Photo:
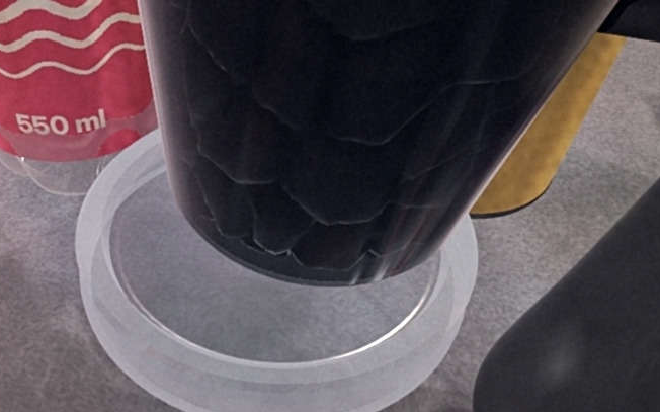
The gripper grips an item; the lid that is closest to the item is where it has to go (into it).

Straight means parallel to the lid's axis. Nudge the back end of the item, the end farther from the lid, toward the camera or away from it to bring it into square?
Away from it
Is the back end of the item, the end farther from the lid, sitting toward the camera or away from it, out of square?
Toward the camera
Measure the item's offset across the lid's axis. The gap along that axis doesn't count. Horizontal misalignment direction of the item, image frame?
right
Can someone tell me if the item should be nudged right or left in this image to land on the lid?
It should be nudged left.
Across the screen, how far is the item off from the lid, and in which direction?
5.7 mm to the right
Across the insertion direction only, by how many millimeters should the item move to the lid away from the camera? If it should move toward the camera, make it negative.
-7.8 mm
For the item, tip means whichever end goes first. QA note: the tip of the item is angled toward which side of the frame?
Left
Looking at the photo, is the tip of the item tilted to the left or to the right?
To the left.
